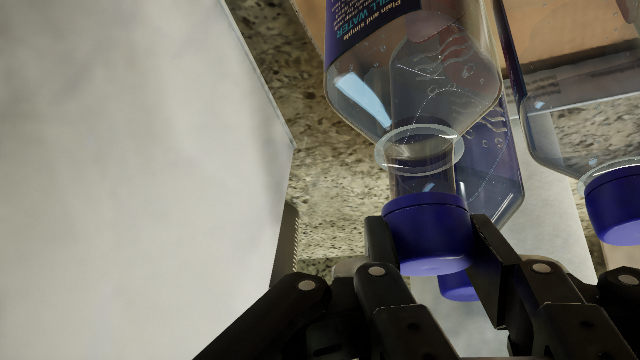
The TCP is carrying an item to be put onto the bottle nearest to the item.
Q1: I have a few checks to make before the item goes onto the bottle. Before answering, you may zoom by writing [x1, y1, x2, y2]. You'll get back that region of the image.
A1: [330, 130, 490, 290]
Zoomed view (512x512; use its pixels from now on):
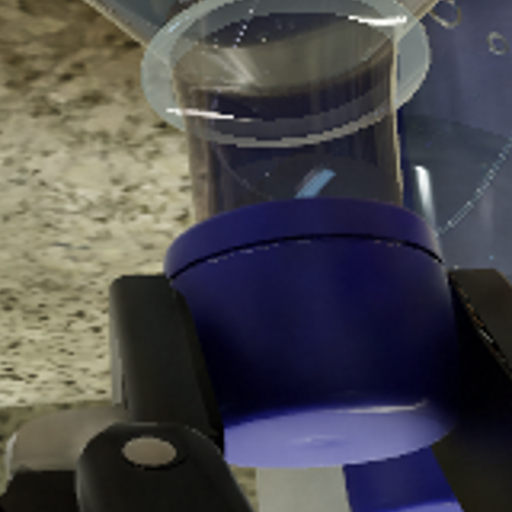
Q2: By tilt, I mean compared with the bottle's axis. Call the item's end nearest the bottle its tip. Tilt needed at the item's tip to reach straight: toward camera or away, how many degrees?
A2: Away, 8°
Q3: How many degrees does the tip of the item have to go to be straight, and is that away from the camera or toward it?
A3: 8°, away from the camera
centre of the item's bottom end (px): (295,244)
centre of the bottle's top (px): (297,208)
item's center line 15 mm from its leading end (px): (311,377)
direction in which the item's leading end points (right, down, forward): [-0.02, -0.91, 0.41]
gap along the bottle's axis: 4.7 mm
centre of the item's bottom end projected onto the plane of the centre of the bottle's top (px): (292,207)
